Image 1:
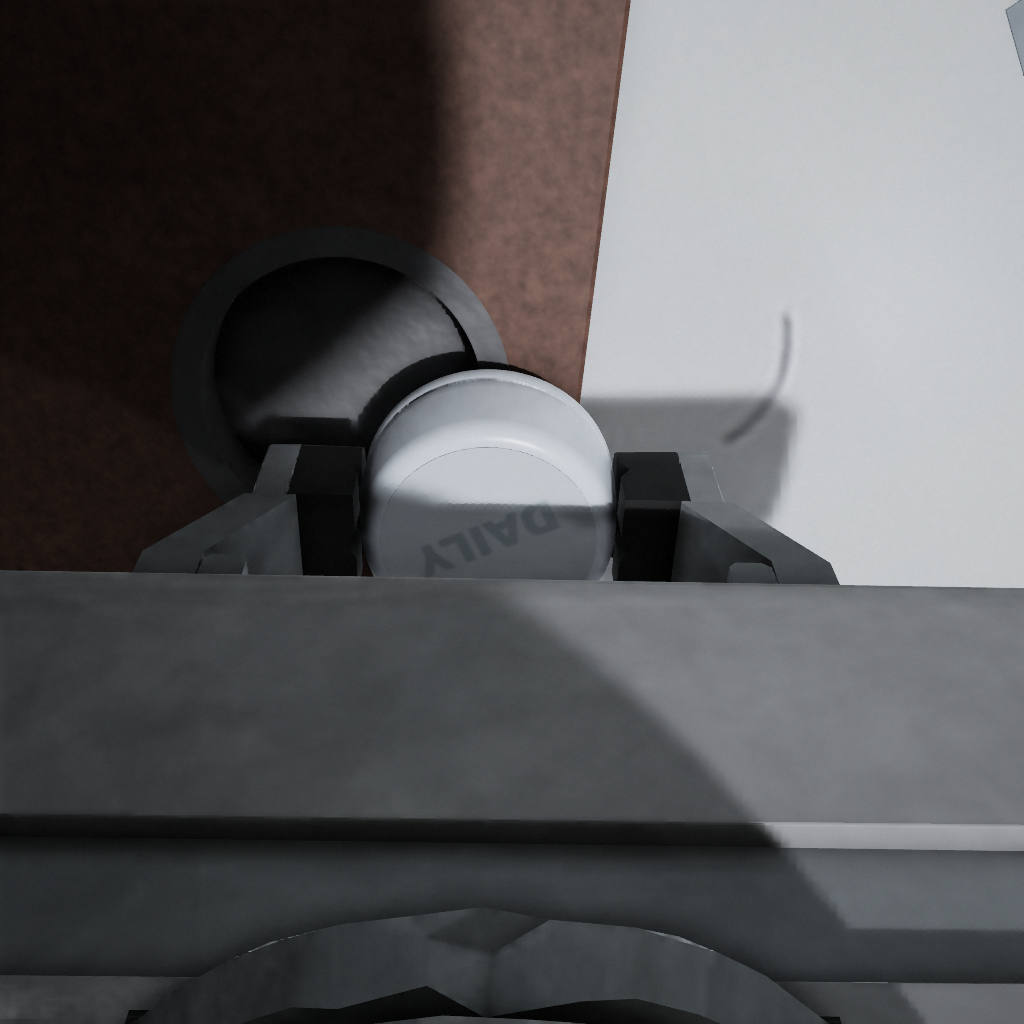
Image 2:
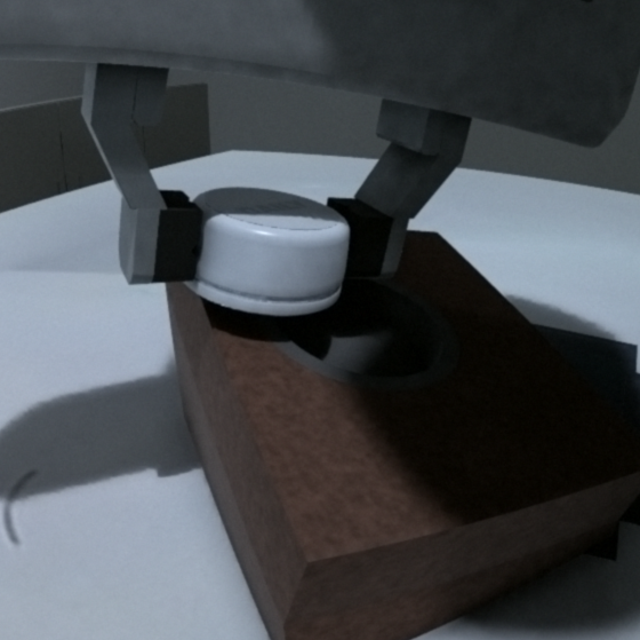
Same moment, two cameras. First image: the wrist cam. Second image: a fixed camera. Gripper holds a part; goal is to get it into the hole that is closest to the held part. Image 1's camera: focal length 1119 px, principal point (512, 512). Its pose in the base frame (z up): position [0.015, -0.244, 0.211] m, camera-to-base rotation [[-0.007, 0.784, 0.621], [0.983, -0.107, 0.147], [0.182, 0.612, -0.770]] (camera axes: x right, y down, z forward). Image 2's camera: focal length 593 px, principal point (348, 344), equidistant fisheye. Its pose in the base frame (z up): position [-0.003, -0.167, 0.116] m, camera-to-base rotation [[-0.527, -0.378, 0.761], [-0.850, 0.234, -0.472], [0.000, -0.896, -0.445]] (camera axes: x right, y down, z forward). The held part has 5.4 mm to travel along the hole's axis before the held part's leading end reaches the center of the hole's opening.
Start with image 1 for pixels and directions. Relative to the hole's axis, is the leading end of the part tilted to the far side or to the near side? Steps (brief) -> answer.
Leading end at (489, 481)
10 mm back along its center line: (488, 512)
If it were straight, that would be at (490, 505)
The difference has a component of 7.8 px to the far side
At about 5.91 px/mm, that's 7.8 / 5.91 = 1.3 mm
Its rear end leans asin(1.3 / 10) = 7° that way, so its leading end points to the near side
Answer: Near side
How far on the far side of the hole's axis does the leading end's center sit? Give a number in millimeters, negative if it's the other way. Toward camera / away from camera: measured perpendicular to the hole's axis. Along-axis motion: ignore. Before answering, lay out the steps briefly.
Image 1: leading end at (489, 481), hole at (342, 398)
Image 2: leading end at (259, 279), hole at (358, 319)
Let g be the gap along the axis, d the offset away from image 1's camera, and s the offset to the right in image 1
s ≈ 25.3 mm
In image 1 it looks 5.1 mm out along the axis: 0.33 g + 0.92 d - 0.2 s = 5.1
In image 2 it looks 1.9 mm out along the axis: 0.86 g + 0.44 d - 0.27 s = 1.9
Solving: g = 5.5 mm, d = 9.1 mm
Answer: 9.1
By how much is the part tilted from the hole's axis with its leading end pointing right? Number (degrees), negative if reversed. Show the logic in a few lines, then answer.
Leading end at (489, 481)
10 mm back along its center line: (488, 512)
If it were straight, that would be at (490, 505)
The difference has a component of 0.5 px left
At about 6.42 px/mm, that's 0.5 / 6.42 = 0.1 mm
Its rear end leans asin(0.1 / 10) = 1° that way, so its leading end points right
Answer: 1
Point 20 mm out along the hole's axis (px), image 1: (328, 440)
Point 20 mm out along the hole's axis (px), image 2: (380, 250)
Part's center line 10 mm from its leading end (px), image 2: (265, 241)
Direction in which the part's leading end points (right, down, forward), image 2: [-0.21, 0.87, 0.45]
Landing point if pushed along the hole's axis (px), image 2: (255, 297)
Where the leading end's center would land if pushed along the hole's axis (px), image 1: (488, 468)
